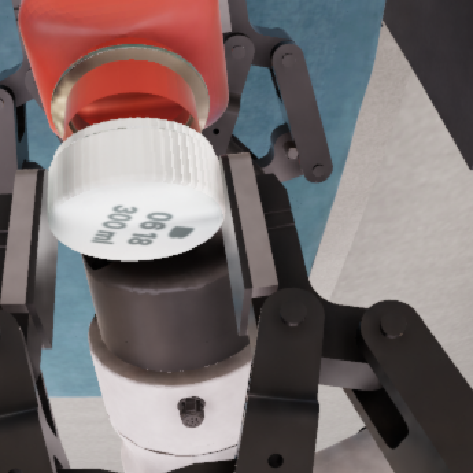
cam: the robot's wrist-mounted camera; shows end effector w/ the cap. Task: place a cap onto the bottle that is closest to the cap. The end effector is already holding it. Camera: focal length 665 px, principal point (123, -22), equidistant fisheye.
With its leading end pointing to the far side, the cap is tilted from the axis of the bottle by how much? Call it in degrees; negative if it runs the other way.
-12
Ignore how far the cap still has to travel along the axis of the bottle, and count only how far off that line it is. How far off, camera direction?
2 mm too close to the camera.
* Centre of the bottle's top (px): (130, 111)
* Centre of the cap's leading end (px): (133, 164)
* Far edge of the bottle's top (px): (133, 167)
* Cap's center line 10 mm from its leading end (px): (135, 199)
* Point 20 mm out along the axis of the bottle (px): (133, 164)
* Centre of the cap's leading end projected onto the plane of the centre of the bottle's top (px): (130, 105)
